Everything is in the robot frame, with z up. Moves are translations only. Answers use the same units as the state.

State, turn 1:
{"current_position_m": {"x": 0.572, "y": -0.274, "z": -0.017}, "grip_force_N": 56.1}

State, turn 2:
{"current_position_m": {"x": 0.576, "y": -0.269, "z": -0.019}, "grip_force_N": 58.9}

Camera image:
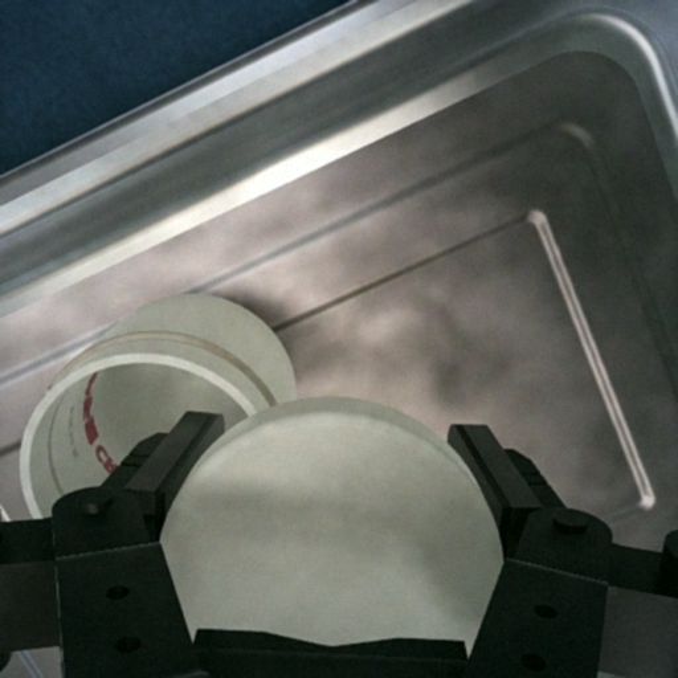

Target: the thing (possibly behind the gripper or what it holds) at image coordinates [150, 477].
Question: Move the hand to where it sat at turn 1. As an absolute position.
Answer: {"x": 0.572, "y": -0.274, "z": -0.017}

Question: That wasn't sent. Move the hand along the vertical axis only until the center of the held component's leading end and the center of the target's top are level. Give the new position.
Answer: {"x": 0.576, "y": -0.269, "z": -0.029}
